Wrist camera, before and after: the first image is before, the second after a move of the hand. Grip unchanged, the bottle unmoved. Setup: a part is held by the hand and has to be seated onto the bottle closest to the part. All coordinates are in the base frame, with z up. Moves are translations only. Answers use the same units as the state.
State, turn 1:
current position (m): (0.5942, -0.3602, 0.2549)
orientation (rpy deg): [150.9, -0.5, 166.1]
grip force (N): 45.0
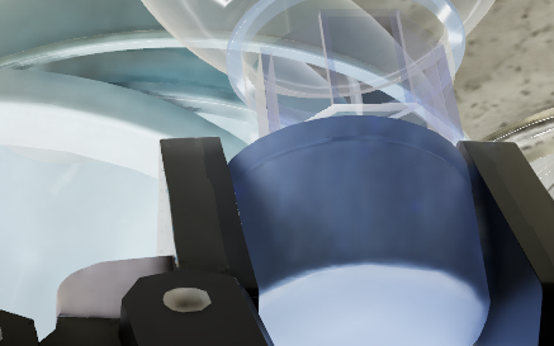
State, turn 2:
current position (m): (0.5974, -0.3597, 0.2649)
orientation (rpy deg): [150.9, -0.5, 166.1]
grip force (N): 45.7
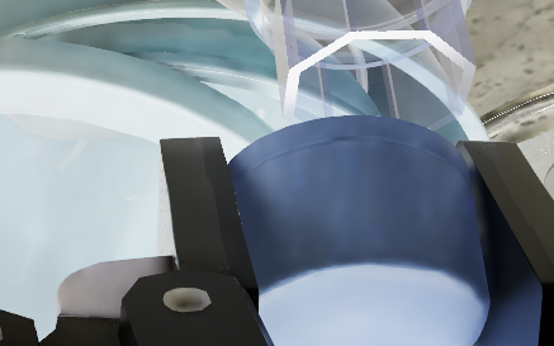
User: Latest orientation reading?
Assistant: [150.9, -0.5, 166.1]
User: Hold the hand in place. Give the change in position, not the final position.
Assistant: (0.0000, 0.0000, 0.0000)
